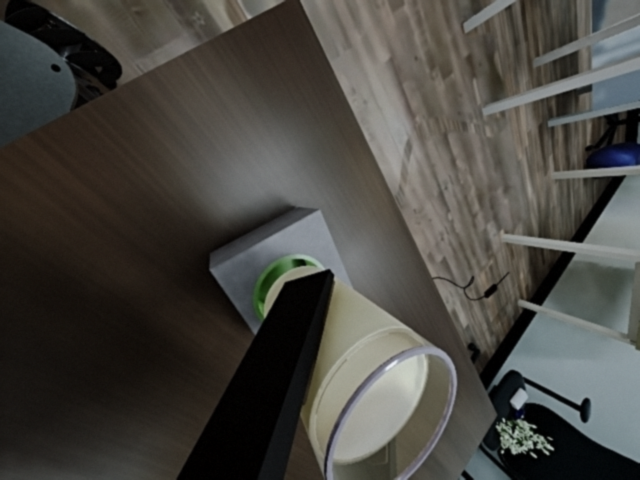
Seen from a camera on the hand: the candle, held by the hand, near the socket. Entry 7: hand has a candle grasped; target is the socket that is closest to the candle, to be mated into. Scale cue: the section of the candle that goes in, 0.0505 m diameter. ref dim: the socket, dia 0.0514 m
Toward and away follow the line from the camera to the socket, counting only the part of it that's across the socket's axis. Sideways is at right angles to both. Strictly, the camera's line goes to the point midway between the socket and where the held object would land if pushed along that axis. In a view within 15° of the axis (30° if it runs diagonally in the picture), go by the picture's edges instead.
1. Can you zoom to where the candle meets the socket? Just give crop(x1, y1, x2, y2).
crop(220, 240, 460, 480)
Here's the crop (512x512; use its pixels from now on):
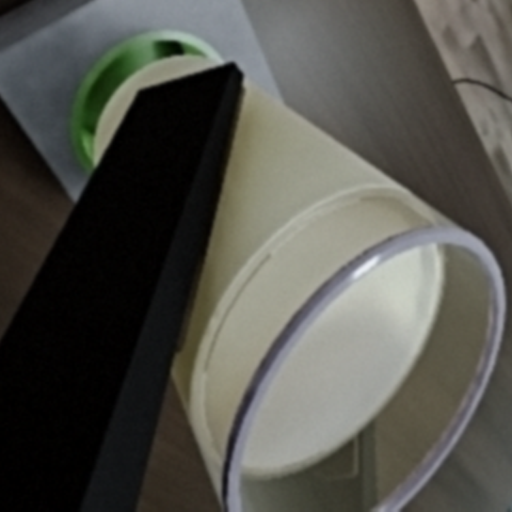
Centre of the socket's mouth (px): (158, 113)
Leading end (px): (176, 132)
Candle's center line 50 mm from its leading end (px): (262, 241)
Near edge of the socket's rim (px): (112, 60)
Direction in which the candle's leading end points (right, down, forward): [-0.43, -0.19, 0.89]
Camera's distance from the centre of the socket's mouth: 16.1 cm
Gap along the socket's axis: 19.0 mm
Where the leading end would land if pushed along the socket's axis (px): (154, 108)
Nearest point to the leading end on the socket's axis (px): (179, 137)
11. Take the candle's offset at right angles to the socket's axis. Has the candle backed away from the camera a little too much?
No
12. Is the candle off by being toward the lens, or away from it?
Toward the lens, 2.4 mm.
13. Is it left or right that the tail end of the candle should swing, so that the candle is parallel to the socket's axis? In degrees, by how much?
Right, 1°
